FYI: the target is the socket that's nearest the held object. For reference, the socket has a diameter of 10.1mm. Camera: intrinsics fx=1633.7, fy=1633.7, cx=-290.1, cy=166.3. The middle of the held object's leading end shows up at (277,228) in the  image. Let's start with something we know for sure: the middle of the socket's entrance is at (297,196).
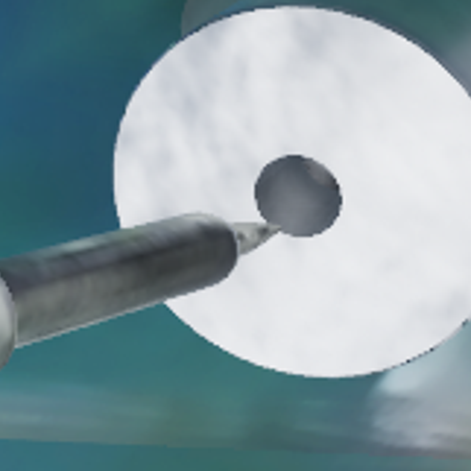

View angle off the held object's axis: 29°
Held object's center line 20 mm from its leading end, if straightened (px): (220,285)
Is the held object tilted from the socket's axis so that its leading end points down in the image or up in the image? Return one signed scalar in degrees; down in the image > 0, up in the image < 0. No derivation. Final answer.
7
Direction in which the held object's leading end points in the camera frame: [0.73, -0.11, 0.68]
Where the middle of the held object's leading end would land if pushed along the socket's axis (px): (281,224)
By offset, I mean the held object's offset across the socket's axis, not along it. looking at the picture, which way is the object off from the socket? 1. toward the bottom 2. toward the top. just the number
1
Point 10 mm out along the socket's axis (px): (270,222)
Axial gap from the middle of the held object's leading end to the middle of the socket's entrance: 1.5 mm
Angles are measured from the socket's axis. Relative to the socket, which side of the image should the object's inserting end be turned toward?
Left
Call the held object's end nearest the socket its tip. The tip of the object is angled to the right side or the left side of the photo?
It is angled to the right side.
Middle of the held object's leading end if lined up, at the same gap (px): (293,200)
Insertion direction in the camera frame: [0.58, -0.28, 0.77]
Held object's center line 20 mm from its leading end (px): (186,253)
